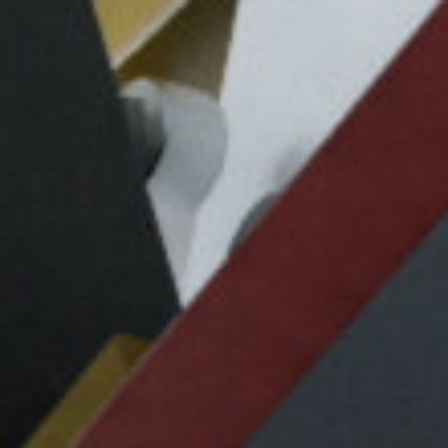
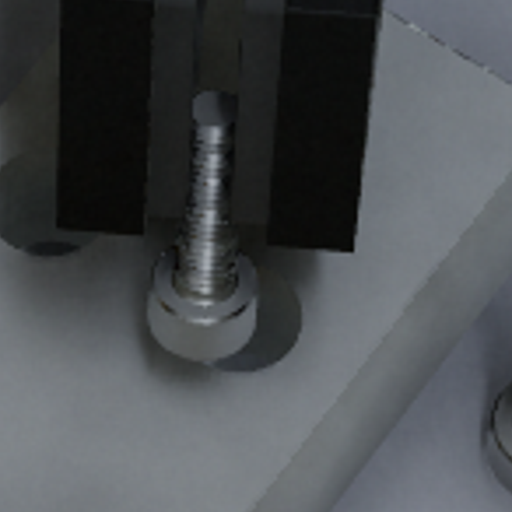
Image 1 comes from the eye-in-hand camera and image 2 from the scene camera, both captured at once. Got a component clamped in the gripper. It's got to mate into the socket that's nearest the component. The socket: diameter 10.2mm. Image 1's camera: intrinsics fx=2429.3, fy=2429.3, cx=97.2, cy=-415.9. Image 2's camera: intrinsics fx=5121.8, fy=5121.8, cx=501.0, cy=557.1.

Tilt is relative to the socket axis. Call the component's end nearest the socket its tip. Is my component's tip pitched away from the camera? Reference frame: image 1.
Yes.
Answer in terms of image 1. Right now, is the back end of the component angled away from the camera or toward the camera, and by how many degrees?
Toward the camera, 7 degrees
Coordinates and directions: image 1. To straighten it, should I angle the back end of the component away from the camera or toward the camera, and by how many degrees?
Away from the camera, 7 degrees
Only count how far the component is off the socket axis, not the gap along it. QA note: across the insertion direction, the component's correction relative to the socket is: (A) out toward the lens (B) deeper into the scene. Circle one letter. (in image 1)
A
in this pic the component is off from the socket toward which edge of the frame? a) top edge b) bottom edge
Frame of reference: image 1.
a
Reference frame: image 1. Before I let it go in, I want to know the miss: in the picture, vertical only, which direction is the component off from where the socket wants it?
Up
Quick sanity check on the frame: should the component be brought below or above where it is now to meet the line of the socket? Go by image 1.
Below
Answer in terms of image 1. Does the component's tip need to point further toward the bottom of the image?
Yes
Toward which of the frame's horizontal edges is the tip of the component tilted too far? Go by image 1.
Toward the top edge
